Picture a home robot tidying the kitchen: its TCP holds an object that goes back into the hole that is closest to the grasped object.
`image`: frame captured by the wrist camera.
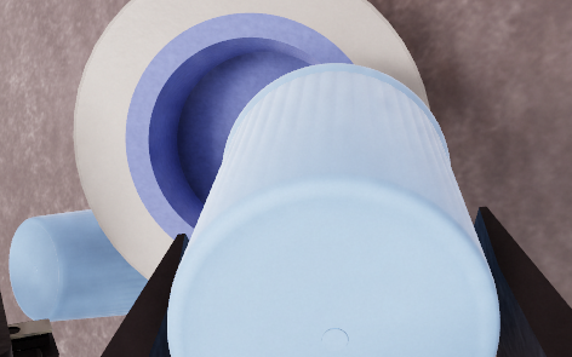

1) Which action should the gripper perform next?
Swing the object's rear end 9° toward the top of the picture, pivoting on its leading end. Move the object 32.3 mm to the left and 11.3 mm toward the top of the picture. Then push it straight in.
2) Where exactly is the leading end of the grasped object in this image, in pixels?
(337, 180)
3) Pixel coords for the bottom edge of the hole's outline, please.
(257, 249)
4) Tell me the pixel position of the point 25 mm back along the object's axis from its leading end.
(336, 201)
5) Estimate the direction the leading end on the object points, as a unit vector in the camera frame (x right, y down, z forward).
[-0.03, -0.32, 0.95]
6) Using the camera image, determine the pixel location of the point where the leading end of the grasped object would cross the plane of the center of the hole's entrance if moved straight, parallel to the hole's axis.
(337, 175)
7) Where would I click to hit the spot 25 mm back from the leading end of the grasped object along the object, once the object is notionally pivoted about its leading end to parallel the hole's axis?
(336, 188)
